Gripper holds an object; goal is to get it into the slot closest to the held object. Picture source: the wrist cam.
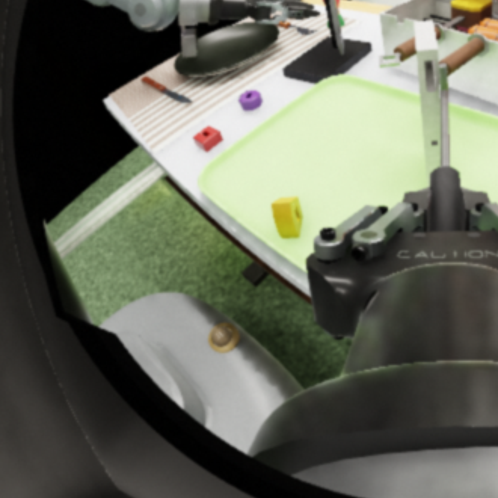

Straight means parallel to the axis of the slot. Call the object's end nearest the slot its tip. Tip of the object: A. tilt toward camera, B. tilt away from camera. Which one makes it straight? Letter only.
B
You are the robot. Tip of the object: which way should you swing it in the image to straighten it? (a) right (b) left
b
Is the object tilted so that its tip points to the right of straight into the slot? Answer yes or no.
yes
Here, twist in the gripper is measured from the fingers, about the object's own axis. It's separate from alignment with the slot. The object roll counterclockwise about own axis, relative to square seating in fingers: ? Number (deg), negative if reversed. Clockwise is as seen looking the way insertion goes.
+4
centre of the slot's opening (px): (430, 76)
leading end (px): (443, 77)
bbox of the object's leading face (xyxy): [439, 62, 448, 91]
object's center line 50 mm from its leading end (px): (444, 119)
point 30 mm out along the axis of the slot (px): (433, 98)
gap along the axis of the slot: 3.1 mm
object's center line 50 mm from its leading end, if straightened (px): (450, 115)
